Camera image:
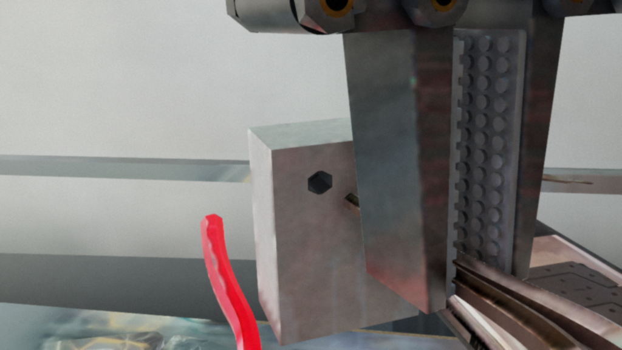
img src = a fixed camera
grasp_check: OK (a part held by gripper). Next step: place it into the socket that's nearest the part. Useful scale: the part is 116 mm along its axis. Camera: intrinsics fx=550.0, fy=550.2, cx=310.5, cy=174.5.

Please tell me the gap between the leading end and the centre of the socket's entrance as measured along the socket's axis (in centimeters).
0.15 cm

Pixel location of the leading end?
(350, 200)

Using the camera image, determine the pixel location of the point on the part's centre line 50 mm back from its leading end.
(462, 272)

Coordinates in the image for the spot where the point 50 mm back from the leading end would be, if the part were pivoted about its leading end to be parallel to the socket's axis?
(439, 276)

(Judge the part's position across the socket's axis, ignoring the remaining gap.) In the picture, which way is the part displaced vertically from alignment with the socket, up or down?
Down

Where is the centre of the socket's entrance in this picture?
(320, 182)

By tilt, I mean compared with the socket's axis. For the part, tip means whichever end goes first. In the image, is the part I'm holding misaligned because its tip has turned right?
No

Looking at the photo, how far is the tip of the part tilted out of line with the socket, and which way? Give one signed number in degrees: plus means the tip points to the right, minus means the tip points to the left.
-7°

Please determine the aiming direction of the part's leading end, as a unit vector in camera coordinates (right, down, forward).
[-0.43, -0.28, 0.86]

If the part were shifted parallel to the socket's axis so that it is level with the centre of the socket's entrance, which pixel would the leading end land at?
(348, 199)
